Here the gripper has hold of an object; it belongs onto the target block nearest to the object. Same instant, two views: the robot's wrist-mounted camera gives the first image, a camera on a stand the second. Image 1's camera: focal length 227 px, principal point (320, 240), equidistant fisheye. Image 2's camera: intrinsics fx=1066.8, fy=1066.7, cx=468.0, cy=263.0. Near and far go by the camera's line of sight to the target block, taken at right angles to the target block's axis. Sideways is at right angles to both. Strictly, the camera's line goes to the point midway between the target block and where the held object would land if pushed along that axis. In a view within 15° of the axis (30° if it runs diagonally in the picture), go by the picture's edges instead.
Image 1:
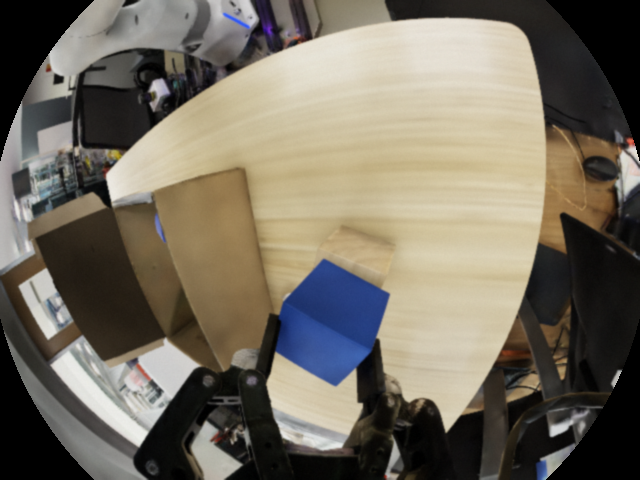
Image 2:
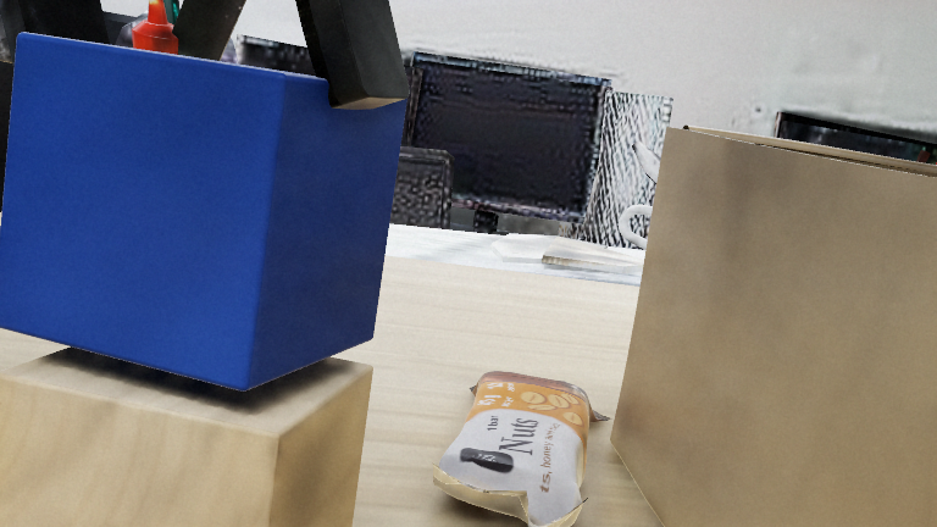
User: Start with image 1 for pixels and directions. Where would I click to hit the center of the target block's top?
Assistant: (342, 289)
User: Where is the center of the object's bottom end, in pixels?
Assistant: (343, 300)
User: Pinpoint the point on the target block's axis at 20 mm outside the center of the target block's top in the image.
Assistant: (332, 306)
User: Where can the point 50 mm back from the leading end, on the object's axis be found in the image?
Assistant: (313, 350)
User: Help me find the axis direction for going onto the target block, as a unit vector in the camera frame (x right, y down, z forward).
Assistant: [0.41, -0.38, 0.83]
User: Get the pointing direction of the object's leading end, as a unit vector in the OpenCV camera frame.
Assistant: [0.42, -0.38, 0.83]
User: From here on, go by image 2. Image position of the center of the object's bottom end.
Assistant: (197, 334)
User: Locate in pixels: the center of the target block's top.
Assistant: (202, 368)
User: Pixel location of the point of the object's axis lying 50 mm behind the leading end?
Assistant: (228, 68)
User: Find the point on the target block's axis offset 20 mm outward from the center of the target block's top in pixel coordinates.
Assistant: (214, 261)
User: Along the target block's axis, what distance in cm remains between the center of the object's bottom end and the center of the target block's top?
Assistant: 0.45 cm
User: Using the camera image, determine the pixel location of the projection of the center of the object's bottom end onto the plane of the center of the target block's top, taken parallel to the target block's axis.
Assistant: (194, 357)
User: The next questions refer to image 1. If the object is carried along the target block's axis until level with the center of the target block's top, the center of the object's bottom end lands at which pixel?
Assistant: (345, 297)
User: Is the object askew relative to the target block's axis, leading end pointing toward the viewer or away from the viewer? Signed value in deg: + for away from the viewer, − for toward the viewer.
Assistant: 0
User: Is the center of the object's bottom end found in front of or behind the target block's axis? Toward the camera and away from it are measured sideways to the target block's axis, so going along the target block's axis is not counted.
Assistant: Behind
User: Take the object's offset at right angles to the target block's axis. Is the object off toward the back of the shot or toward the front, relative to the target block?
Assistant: Toward the back
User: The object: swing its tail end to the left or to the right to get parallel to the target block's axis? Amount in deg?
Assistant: 0 deg
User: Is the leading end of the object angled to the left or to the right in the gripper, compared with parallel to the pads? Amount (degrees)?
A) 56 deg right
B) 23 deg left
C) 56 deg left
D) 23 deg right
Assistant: D
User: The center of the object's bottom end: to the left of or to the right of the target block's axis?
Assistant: Right
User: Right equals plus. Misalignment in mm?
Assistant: 4.9 mm
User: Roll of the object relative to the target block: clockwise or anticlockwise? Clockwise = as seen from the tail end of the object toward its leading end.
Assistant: Clockwise
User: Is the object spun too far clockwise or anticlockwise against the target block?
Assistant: clockwise
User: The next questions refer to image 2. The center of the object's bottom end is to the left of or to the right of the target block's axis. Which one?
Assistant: Left
